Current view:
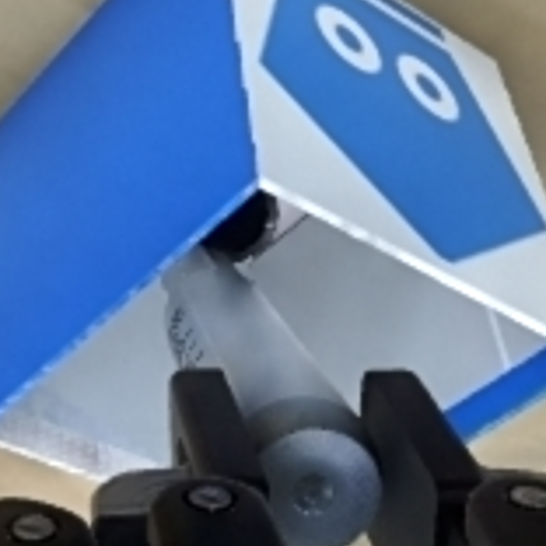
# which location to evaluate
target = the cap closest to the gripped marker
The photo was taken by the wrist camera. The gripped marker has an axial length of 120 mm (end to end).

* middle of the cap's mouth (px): (228, 214)
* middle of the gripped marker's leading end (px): (197, 280)
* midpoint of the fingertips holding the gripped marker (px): (287, 433)
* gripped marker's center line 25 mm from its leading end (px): (213, 306)
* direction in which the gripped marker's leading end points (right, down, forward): [-0.02, -0.20, 0.98]
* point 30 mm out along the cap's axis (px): (245, 234)
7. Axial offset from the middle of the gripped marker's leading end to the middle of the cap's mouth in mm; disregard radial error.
Hard to tell from nearly end-on: about 0 to 13 mm. A side view would settle it.
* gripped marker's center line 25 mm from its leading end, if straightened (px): (208, 303)
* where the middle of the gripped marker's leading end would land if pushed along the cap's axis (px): (196, 276)
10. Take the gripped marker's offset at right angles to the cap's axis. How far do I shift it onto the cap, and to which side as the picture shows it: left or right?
7.0 mm to the right
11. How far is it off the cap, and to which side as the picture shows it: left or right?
7.0 mm to the left
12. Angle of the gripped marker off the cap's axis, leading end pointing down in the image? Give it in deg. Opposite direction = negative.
-1
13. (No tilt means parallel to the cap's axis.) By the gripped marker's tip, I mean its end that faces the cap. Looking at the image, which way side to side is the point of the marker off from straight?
Left
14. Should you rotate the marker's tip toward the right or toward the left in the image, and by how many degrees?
Toward the right, 2°
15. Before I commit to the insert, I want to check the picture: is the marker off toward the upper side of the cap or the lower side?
It's off toward the lower side in the picture.
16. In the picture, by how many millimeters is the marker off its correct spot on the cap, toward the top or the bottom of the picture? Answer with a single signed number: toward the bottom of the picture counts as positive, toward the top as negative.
+14.0 mm
